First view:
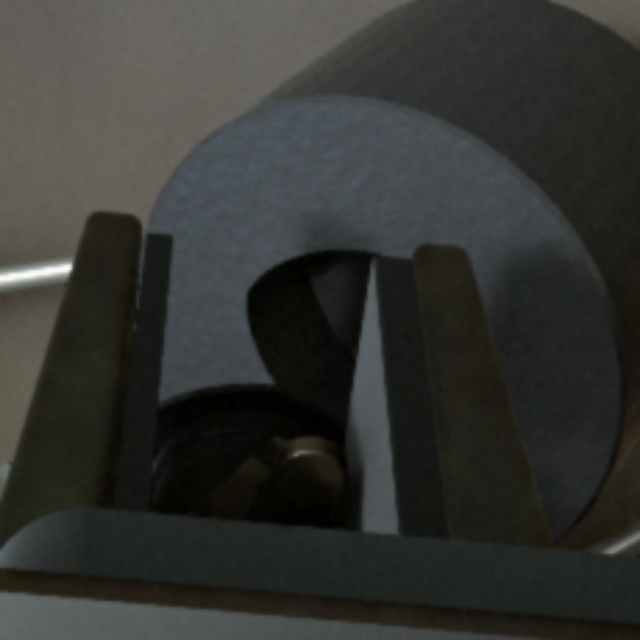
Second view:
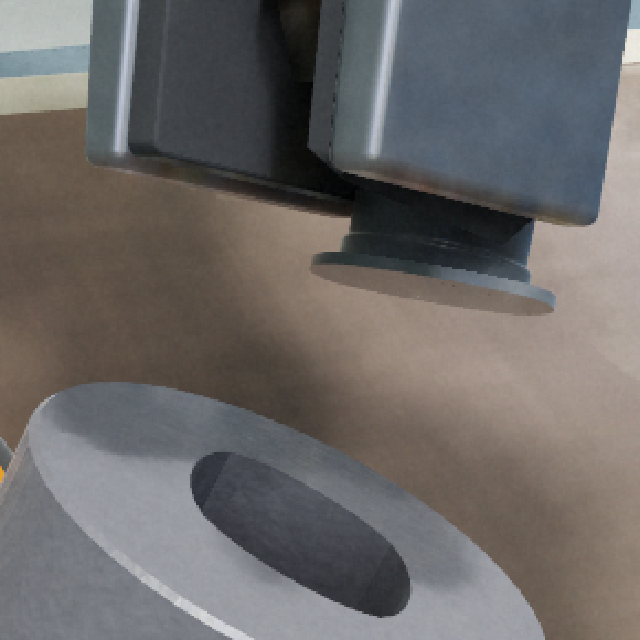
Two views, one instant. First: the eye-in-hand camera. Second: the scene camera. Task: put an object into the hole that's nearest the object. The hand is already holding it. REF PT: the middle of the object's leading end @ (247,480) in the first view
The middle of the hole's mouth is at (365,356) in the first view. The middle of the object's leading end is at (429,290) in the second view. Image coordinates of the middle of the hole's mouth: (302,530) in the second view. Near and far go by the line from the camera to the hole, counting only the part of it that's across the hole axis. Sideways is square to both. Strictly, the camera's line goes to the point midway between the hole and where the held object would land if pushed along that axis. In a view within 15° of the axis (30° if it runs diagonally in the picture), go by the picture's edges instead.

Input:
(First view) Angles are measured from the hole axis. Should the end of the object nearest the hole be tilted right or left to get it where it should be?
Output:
right
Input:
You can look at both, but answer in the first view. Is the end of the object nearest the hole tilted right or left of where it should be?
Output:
left
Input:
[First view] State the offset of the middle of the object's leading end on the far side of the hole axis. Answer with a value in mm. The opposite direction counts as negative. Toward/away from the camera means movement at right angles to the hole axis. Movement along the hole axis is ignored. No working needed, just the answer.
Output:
0
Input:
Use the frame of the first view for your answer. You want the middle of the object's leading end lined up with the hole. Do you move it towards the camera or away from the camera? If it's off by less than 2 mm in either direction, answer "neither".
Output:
neither
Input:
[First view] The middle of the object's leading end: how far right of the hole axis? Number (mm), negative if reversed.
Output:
0
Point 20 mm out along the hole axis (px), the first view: (270,452)
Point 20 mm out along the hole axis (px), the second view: (404,337)
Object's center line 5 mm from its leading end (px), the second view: (440,232)
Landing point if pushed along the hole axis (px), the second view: (302,529)
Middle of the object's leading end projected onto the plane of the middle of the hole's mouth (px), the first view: (367,359)
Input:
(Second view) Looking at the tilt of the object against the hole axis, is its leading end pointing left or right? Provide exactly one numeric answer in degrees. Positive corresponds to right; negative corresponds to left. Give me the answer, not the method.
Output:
17.4
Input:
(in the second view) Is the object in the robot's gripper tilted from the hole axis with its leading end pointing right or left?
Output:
Right
